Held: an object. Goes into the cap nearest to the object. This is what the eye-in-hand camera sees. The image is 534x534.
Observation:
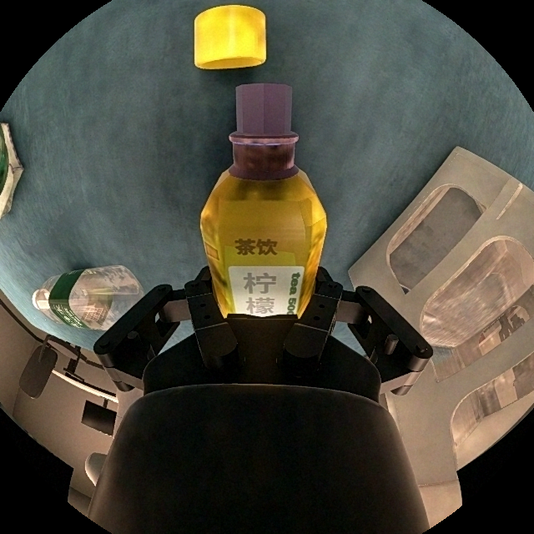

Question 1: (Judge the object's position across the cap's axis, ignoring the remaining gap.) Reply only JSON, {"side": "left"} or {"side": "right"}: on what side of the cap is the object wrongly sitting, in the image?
{"side": "right"}
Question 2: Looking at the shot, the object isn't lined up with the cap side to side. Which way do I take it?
Left
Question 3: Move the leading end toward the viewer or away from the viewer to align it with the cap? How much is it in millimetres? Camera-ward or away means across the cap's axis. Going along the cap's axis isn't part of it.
Unclear from this view: probably between 8.0 mm toward and 3.0 mm away. A closer look or another angle would help.
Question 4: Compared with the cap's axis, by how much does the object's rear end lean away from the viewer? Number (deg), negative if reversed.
-1
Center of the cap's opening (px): (230, 63)
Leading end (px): (264, 85)
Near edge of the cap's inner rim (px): (227, 58)
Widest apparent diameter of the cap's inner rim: 61 px
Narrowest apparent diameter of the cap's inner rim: 10 px
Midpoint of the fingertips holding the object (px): (264, 272)
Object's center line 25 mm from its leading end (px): (263, 137)
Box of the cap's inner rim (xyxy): [199, 58, 260, 68]
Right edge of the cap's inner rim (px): (261, 62)
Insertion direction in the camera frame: [0.00, -0.71, -0.70]
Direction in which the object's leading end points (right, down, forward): [0.01, -0.73, -0.69]
